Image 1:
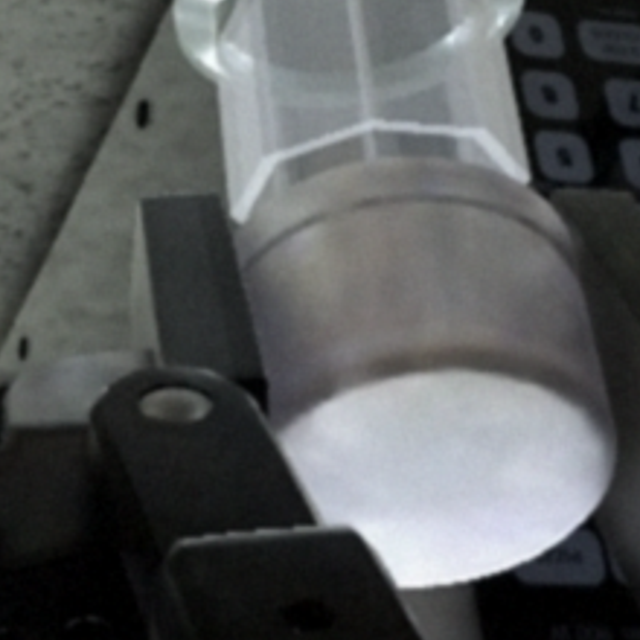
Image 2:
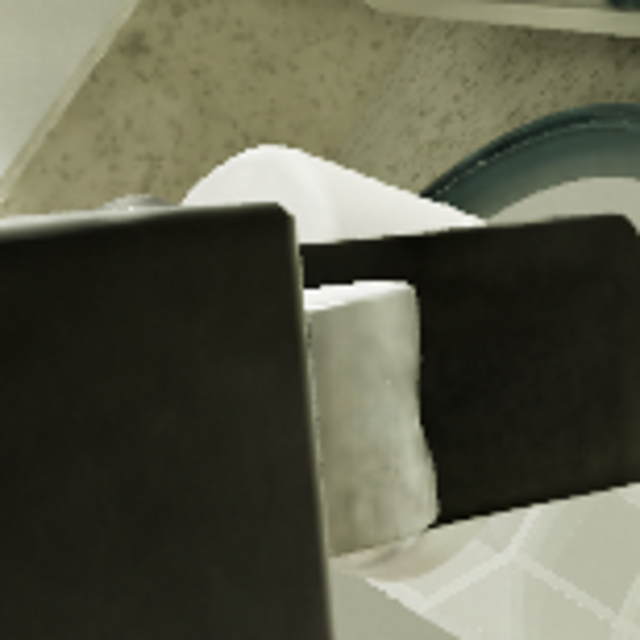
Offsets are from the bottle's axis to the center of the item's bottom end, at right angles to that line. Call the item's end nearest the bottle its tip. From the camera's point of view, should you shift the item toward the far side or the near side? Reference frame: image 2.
The near side
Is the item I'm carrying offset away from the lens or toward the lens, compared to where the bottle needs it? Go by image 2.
It's offset away from the lens.
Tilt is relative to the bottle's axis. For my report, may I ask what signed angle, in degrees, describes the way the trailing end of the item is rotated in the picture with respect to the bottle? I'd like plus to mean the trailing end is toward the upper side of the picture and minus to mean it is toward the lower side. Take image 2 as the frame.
-12°
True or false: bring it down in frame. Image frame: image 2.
True
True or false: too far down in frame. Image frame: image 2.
False
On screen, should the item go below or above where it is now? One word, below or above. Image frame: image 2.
below
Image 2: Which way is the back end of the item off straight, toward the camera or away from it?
Toward the camera, by 6°.
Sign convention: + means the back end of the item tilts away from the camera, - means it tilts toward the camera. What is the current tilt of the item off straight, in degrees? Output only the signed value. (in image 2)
-6
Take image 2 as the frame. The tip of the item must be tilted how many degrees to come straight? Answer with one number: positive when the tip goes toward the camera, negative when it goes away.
+6°
